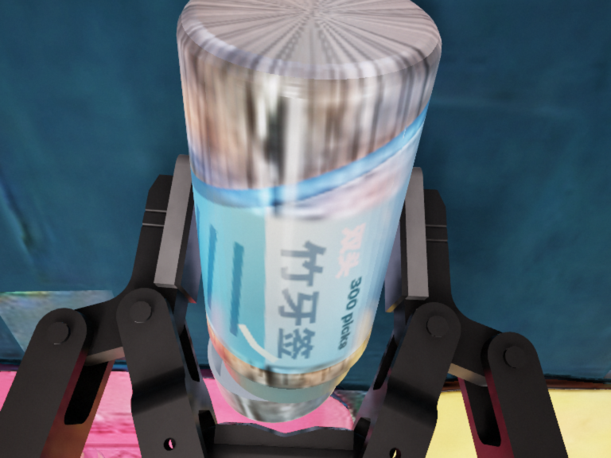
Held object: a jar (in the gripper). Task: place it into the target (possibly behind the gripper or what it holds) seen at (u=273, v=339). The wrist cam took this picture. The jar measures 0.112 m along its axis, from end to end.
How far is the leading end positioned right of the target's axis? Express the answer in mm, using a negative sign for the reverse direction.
5.1
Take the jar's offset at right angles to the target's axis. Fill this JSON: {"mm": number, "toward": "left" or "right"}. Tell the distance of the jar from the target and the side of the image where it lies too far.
{"mm": 5.1, "toward": "right"}
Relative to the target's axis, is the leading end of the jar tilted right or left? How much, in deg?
8.6 degrees left
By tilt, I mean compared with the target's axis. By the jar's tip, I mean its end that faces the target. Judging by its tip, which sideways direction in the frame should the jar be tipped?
Right
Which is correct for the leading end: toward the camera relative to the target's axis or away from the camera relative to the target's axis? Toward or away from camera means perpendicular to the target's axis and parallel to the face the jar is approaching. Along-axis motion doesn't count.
toward
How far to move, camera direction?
10.0 mm away from the camera.
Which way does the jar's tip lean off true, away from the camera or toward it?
Away
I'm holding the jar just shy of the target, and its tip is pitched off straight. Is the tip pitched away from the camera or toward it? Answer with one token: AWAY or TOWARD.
AWAY
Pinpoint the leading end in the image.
[288, 339]
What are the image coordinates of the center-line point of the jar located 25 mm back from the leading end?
[291, 295]
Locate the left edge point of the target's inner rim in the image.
[211, 354]
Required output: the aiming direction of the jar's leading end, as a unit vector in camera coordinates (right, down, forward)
[-0.06, 0.71, 0.70]
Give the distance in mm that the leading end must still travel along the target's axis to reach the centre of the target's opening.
11.1 mm
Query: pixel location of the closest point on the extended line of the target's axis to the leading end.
[269, 321]
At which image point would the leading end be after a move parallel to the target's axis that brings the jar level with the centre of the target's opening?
[292, 357]
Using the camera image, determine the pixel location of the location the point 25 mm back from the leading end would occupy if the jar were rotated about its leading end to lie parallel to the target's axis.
[278, 291]
